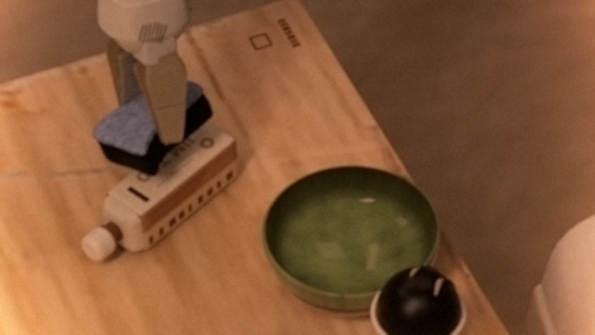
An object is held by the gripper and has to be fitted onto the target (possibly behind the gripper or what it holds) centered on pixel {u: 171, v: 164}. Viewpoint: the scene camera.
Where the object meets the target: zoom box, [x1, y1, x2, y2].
[30, 60, 260, 290]
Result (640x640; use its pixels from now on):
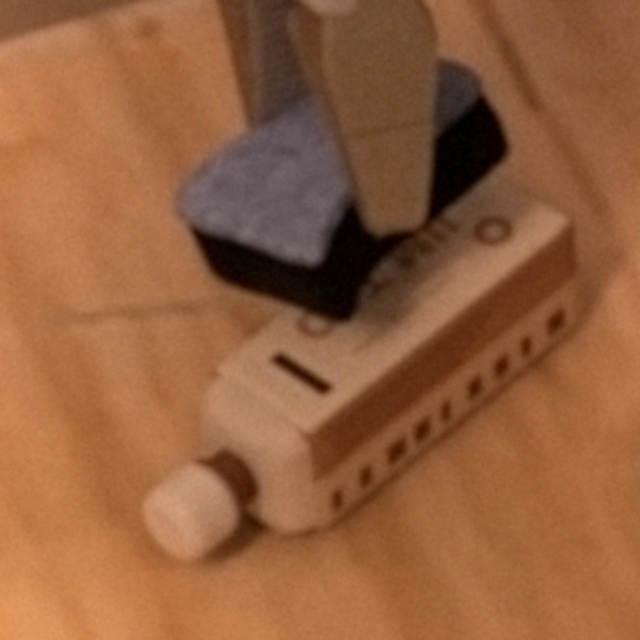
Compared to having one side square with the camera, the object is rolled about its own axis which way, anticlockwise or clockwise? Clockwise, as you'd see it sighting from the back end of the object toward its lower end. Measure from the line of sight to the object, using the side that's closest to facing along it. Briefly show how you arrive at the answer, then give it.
Across its lower end, its midline runs from (271, 307) to (451, 121)
Square to the camera, that would run from (238, 276) to (485, 150)
So it's rolled about 28° anticlockwise
=> Anticlockwise
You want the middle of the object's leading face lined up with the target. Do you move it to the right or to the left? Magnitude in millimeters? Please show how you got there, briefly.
Lower end at (362, 213), target at (394, 289)
Gap along the axis ≈ 40.4 mm
Pushed straight on, it lands at (369, 285)
Its miss has a component of 24.2 px to the left
Scale that way ≈ 2.55 px/mm
Offset = 24.2 / 2.55 = 9.5 mm
=> 9.5 mm right
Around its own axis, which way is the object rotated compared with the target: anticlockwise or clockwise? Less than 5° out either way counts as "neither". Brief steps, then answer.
Across its lower end, its midline runs from (271, 307) to (451, 121)
Matched to the target, that would run from (270, 306) to (452, 121)
So it's rolled about 1° anticlockwise
=> neither
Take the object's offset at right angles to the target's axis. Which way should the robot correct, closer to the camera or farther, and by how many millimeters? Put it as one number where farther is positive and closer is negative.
-3.7 mm
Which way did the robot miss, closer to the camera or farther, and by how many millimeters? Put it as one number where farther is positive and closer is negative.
+3.7 mm
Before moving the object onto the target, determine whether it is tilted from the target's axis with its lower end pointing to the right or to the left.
Right
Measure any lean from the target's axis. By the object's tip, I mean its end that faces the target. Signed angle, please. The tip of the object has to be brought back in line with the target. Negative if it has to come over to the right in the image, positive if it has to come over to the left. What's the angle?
16°
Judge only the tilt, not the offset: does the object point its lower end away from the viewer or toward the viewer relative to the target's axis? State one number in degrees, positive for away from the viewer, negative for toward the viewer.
-3
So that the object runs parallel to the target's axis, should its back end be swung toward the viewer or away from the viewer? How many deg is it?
3° toward
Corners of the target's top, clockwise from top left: (215, 364), (477, 159), (569, 216), (307, 426)
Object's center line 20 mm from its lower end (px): (343, 178)
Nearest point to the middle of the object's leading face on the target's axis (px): (387, 217)
